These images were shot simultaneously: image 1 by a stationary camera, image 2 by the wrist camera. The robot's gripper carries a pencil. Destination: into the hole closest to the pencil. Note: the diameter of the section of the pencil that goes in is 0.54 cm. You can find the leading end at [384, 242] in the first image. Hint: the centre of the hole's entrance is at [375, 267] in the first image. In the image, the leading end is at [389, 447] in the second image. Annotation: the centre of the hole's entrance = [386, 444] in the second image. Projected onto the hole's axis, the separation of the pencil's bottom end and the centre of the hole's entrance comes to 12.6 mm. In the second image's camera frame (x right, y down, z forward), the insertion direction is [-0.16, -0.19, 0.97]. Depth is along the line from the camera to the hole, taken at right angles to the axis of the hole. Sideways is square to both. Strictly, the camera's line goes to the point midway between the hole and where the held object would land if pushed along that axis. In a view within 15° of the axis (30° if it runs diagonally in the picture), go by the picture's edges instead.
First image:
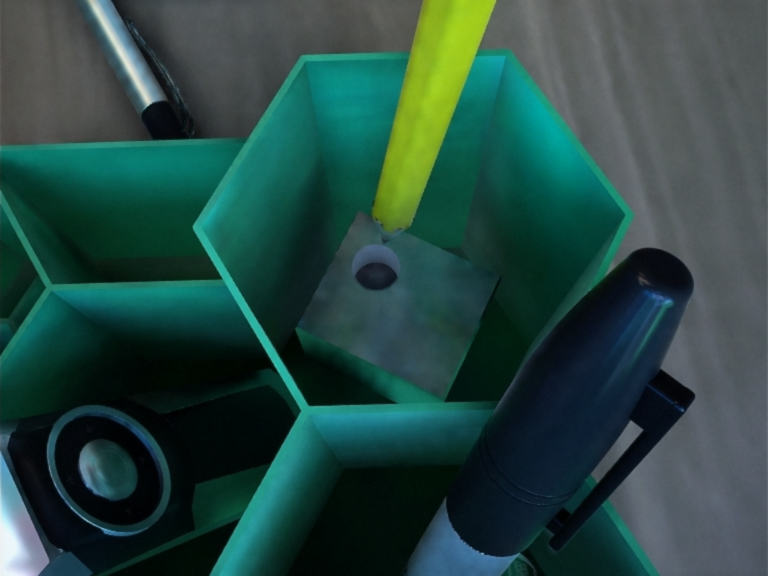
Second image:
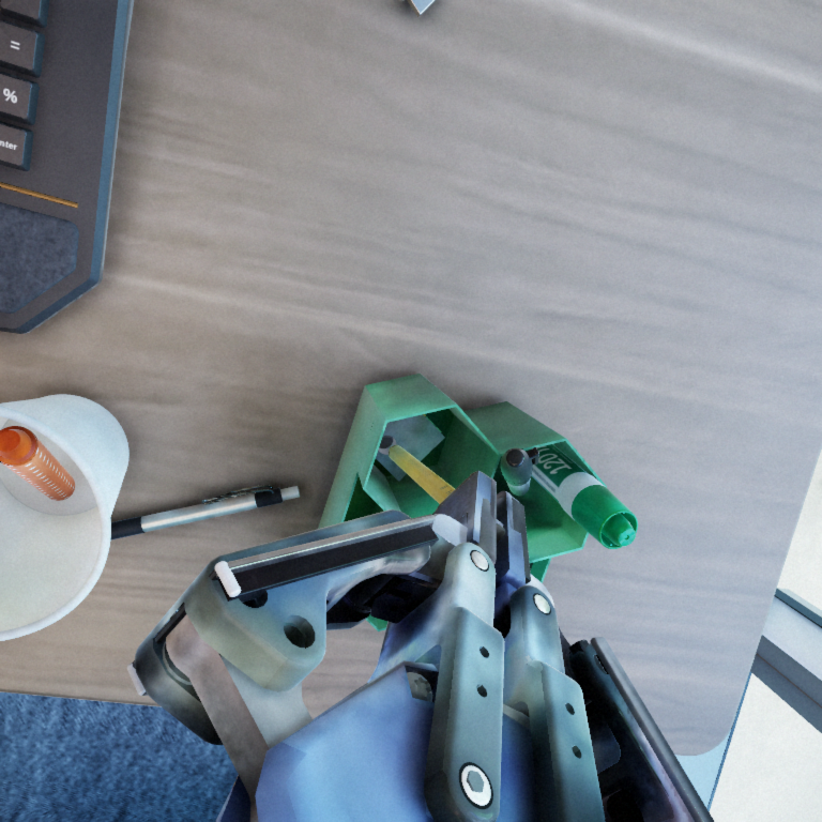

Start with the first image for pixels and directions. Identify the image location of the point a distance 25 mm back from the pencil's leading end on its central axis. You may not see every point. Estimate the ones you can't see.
[399, 191]
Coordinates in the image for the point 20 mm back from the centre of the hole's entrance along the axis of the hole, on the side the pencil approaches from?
[375, 232]
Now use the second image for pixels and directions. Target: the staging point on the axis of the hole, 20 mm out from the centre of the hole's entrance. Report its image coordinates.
[392, 455]
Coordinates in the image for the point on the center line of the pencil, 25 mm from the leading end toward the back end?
[400, 456]
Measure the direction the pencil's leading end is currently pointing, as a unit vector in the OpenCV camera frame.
[-0.21, -0.10, 0.97]
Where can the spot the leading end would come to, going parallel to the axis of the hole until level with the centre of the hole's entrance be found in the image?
[386, 441]
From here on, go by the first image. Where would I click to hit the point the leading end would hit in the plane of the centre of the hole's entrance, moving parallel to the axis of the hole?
[384, 263]
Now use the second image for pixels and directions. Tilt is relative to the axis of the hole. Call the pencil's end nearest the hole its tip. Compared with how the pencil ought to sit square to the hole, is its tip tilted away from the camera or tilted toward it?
Away from the camera
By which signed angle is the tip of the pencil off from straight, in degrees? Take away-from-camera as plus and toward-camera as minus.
+3°
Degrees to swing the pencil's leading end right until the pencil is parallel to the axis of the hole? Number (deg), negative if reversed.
5
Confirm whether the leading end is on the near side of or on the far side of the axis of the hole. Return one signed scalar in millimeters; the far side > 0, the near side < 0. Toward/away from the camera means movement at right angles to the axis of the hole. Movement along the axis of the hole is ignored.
-2
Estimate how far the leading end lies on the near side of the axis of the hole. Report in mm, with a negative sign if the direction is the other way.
2
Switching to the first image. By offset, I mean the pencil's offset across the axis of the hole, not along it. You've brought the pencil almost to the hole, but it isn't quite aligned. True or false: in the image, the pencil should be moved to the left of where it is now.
True
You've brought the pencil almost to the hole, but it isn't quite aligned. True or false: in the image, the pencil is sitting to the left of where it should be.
False
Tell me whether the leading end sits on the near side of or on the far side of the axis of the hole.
far side
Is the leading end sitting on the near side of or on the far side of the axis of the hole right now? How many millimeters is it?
1 mm to the far side
